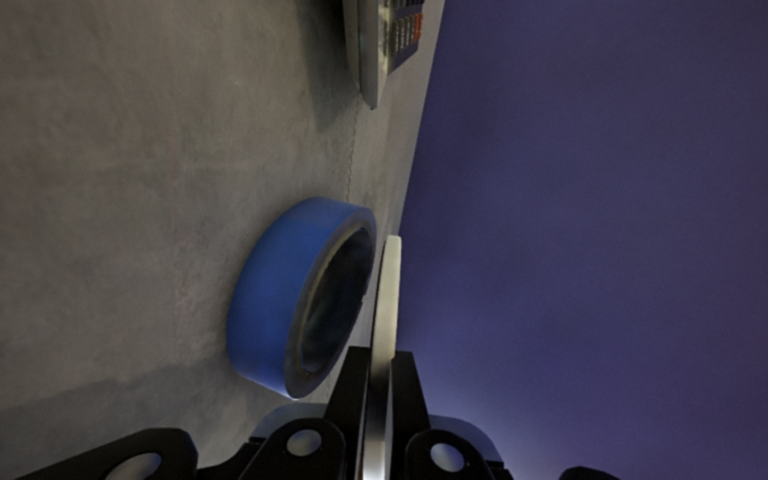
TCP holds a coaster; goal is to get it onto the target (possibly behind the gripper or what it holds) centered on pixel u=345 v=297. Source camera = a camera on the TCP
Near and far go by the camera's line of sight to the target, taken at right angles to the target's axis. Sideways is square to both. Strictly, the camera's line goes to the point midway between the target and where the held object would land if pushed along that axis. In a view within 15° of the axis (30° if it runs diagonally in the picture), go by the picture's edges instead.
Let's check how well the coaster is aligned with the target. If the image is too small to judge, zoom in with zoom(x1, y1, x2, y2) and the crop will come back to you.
zoom(120, 70, 520, 470)
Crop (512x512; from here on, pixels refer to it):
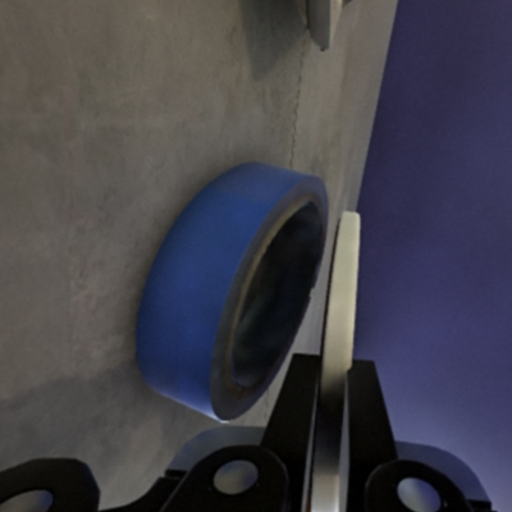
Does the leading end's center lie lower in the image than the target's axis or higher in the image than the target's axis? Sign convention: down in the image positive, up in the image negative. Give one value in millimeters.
13.1
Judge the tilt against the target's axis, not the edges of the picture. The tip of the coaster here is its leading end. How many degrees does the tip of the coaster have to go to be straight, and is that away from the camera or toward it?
5°, away from the camera
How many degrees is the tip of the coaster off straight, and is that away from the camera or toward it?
5°, toward the camera
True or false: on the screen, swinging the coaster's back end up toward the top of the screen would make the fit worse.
True
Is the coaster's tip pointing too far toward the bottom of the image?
Yes
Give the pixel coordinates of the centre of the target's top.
(288, 291)
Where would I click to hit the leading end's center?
(329, 342)
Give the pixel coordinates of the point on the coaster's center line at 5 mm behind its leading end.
(342, 343)
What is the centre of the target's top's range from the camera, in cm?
12.8 cm
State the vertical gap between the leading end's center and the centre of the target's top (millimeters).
22.1
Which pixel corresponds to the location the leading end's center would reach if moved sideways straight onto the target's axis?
(339, 308)
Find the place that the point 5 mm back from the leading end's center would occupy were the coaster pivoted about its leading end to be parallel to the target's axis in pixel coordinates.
(342, 347)
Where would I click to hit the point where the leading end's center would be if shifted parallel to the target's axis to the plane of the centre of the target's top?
(279, 324)
